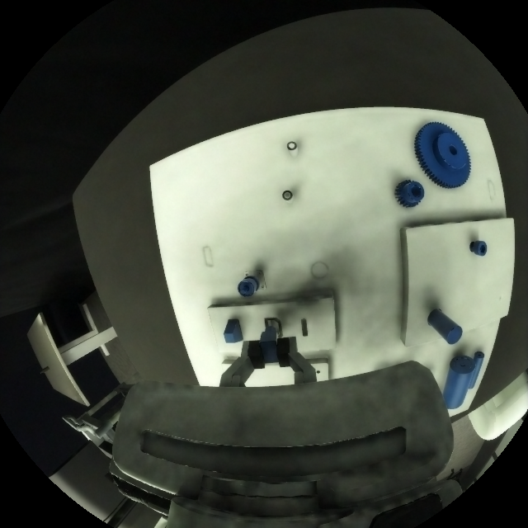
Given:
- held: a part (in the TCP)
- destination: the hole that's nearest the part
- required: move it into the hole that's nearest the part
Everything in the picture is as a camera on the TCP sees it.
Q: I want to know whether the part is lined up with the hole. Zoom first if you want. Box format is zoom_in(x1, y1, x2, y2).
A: zoom_in(230, 270, 330, 370)
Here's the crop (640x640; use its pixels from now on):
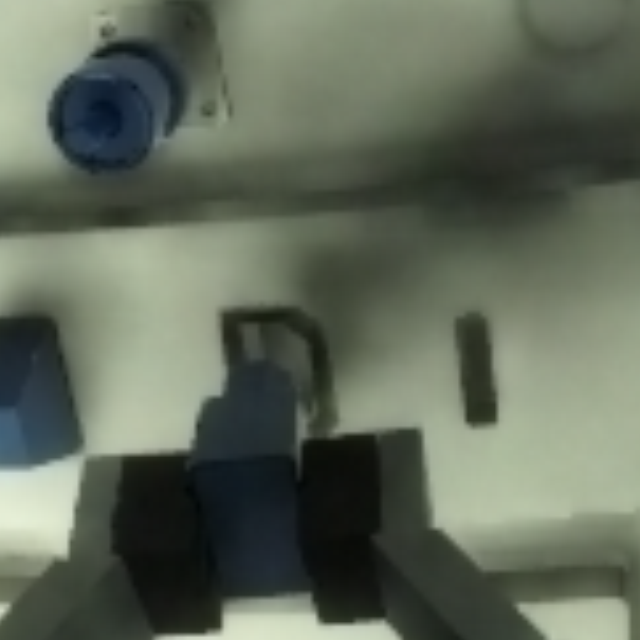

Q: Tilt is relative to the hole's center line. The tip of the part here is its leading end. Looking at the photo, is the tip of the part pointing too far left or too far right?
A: It's pointing too far left.
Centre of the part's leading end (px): [269, 416]
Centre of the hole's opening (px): [281, 380]
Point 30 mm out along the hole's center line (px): [232, 493]
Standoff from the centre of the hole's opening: 10.6 mm
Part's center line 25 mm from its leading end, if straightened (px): [226, 517]
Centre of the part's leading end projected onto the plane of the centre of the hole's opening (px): [285, 379]
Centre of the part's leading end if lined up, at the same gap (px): [265, 416]
